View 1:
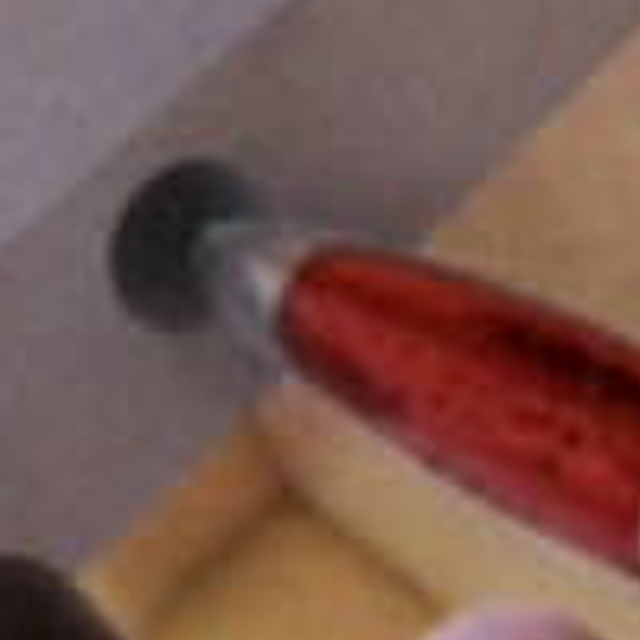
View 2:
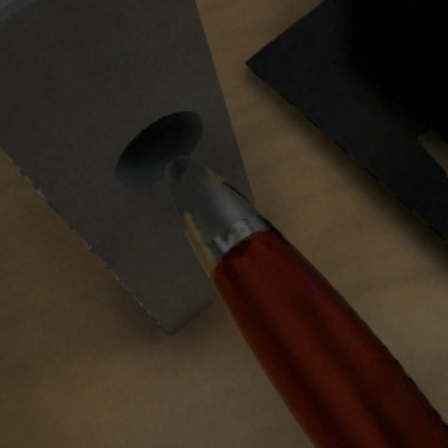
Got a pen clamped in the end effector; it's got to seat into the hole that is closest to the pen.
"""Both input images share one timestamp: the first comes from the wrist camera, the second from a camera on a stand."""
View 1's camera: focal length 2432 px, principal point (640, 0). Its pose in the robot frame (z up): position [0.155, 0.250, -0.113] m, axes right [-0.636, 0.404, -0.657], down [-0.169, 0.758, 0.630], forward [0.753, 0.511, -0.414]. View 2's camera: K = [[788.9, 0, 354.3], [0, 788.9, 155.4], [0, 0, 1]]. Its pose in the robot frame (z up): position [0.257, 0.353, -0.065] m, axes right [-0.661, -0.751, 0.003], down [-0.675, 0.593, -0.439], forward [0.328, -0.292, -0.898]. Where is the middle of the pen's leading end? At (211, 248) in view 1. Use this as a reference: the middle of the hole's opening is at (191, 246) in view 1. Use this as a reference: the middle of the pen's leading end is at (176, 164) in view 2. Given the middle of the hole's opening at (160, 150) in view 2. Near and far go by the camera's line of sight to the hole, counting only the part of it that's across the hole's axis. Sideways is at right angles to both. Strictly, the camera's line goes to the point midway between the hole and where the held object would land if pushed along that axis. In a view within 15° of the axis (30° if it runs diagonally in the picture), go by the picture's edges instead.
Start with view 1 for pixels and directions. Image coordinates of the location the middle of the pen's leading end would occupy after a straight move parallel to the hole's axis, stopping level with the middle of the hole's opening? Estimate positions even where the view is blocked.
(192, 239)
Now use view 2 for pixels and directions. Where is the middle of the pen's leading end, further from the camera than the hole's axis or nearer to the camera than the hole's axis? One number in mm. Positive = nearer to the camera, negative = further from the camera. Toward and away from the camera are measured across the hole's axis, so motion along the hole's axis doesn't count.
-0.4
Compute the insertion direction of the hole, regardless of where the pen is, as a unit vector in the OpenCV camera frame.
[-0.67, -0.67, 0.33]
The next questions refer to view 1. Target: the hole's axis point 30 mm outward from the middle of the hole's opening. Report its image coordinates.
(423, 359)
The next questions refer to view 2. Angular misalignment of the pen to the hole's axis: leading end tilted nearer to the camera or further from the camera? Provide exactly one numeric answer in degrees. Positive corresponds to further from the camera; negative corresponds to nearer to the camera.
-1
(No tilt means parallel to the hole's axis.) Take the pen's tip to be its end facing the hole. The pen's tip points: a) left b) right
b
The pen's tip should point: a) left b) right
a
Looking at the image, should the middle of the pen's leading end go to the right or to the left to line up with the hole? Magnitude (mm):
0.4 mm left
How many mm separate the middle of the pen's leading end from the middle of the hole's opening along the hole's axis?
2.7 mm
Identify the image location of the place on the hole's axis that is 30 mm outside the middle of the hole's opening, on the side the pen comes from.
(315, 327)
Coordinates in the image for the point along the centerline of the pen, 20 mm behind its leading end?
(269, 287)
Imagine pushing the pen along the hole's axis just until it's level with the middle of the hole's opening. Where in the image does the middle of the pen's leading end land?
(163, 150)
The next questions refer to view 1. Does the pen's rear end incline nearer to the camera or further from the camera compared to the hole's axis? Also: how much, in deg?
4° further
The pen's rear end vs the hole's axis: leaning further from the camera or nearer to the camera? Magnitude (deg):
4° further
